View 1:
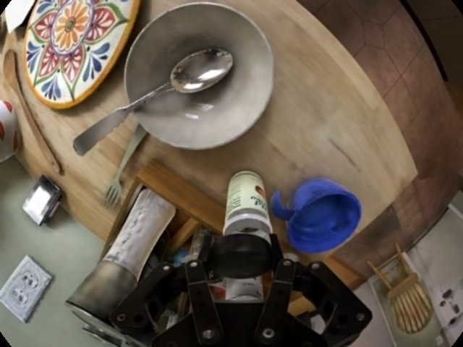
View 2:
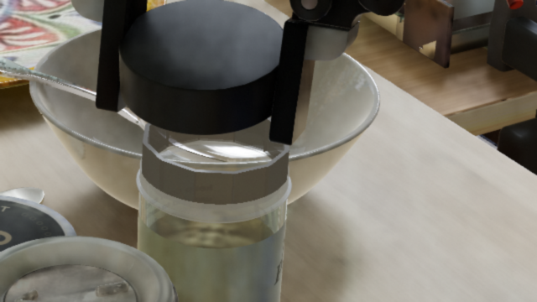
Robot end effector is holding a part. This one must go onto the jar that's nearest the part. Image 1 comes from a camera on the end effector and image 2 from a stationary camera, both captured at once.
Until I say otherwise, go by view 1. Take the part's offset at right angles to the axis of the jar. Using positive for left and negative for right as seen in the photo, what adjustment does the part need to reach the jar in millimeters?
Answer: -6.4 mm
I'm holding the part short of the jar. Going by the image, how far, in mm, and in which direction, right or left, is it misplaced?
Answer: 6.4 mm, left
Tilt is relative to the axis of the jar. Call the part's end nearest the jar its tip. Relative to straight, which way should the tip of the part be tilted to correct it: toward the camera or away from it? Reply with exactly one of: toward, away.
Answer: away
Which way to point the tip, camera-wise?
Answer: Away from the camera.
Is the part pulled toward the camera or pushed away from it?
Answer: pulled
